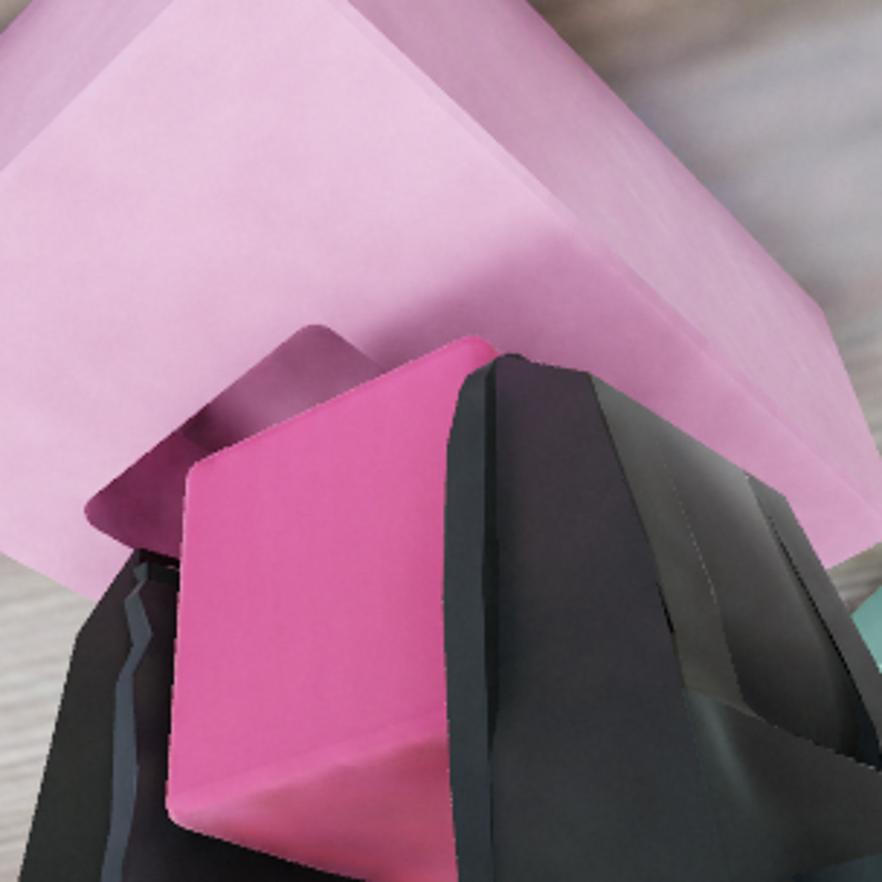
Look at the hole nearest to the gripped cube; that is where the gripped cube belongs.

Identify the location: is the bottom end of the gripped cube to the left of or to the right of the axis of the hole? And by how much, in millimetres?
right, 9.1 mm
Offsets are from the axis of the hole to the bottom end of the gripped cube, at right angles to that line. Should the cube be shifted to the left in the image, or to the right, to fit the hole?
It should be shifted to the left.
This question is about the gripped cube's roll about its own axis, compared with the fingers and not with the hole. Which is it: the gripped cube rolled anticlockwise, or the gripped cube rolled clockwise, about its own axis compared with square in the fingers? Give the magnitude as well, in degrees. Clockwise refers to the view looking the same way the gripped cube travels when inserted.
clockwise, 10°
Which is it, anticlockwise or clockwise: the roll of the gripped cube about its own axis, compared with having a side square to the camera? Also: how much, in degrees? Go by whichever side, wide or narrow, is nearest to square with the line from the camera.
anticlockwise, 33°
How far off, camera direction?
9.0 mm too close to the camera.
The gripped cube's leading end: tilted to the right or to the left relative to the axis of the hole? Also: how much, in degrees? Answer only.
left, 1°
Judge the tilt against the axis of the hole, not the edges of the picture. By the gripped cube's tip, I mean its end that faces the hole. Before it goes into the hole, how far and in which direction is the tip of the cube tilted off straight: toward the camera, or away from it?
12° toward the camera
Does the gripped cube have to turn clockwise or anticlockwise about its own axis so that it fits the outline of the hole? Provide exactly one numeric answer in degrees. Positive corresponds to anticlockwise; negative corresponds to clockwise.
7
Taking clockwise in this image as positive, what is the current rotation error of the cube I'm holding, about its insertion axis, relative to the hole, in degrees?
+7°
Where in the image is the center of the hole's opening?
(324, 512)
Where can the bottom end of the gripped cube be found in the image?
(429, 476)
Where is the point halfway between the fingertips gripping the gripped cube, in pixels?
(411, 523)
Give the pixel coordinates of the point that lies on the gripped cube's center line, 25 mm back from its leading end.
(446, 769)
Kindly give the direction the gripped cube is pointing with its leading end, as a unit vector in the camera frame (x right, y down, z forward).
[-0.05, -0.83, 0.56]
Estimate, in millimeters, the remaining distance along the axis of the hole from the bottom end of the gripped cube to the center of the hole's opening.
4.3 mm
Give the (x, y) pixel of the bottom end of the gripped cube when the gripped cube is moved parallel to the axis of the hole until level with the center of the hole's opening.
(427, 439)
